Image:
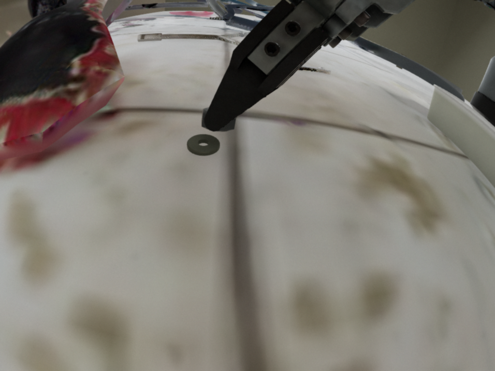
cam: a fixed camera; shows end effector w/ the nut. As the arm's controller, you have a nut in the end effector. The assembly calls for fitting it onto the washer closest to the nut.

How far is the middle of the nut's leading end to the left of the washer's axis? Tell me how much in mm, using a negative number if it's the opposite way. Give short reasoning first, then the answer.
Lower end at (217, 126), washer at (203, 142)
Gap along the axis ≈ 6.9 mm
Pushed straight on, it lands at (216, 139)
Its miss has a component of 12.5 px to the right
Scale that way ≈ 2.06 px/mm
Offset = 12.5 / 2.06 = 6.1 mm
=> -6.1
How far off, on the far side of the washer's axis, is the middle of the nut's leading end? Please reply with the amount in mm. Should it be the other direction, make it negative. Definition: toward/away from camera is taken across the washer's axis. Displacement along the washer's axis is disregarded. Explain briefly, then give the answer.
Lower end at (217, 126), washer at (203, 142)
Gap along the axis ≈ 6.9 mm
Pushed straight on, it lands at (216, 139)
Its miss has a component of 4.0 px further from the camera
Scale that way ≈ 1.14 px/mm
Offset = 4.0 / 1.14 = 3.5 mm
=> +3.5
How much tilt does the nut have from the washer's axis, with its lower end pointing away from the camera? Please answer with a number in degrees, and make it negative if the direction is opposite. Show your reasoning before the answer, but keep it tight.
If it were straight, the nut would be seen about 60° from end-on
It's seen about 73° from end-on
Its upper end leans 73 - 60 = 13° further from the camera, so its lower end points nearer to the camera
=> -13
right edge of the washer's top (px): (220, 143)
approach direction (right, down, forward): [-0.14, 0.71, 0.69]
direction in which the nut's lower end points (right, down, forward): [-0.17, 0.84, 0.51]
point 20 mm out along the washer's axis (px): (205, 104)
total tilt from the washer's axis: 13 degrees
